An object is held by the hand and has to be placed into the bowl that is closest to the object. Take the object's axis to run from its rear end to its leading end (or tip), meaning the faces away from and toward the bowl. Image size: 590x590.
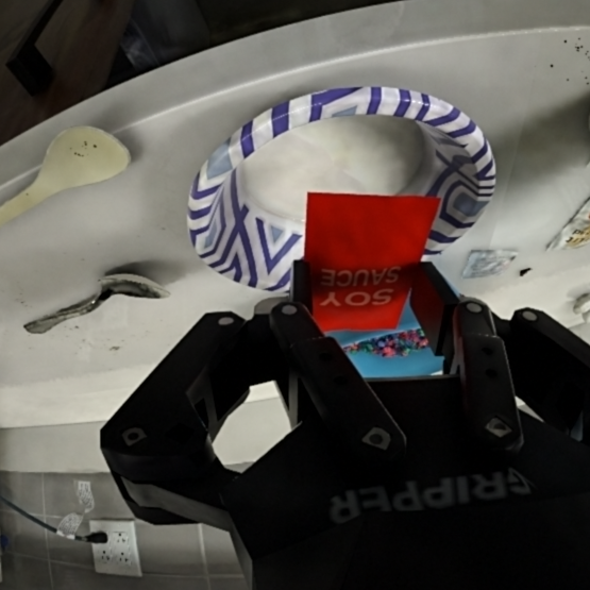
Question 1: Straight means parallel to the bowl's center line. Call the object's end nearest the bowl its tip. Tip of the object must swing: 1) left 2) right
1
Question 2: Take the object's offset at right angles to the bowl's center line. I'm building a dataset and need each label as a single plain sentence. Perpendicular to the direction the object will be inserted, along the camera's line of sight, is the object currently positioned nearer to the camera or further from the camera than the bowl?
It is positioned nearer to the camera.
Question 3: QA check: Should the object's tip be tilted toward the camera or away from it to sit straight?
The tip should be tilted 12° toward the camera.
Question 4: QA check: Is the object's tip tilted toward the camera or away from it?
The tip is tilted 12° away from the camera.
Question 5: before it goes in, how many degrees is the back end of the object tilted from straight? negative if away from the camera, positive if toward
+12°
